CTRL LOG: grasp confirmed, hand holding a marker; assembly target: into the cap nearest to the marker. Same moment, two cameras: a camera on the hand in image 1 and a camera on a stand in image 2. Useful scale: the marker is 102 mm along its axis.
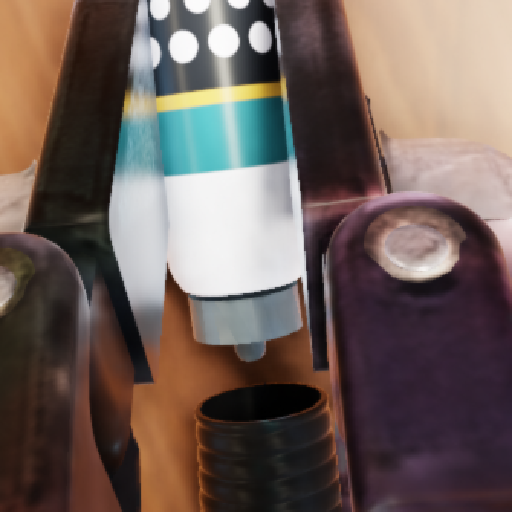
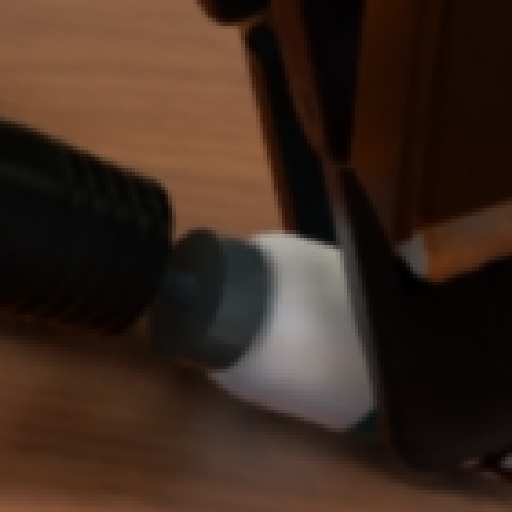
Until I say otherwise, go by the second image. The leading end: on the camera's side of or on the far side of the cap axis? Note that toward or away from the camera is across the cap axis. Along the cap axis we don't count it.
Far side
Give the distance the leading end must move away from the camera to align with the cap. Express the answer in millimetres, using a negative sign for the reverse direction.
-1
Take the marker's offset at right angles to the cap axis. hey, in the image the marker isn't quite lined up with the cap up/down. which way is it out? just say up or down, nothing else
down
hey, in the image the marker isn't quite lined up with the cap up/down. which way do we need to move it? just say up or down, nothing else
up
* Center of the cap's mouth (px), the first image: (260, 401)
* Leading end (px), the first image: (252, 361)
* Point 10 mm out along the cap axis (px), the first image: (249, 316)
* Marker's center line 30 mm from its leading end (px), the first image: (218, 104)
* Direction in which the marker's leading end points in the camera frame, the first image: [0.13, 0.99, 0.11]
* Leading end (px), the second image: (153, 283)
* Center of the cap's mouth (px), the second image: (126, 258)
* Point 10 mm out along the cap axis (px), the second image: (213, 286)
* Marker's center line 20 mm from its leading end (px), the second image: (327, 336)
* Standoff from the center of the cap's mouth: 4 mm
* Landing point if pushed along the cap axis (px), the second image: (115, 271)
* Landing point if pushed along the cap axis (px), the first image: (256, 397)
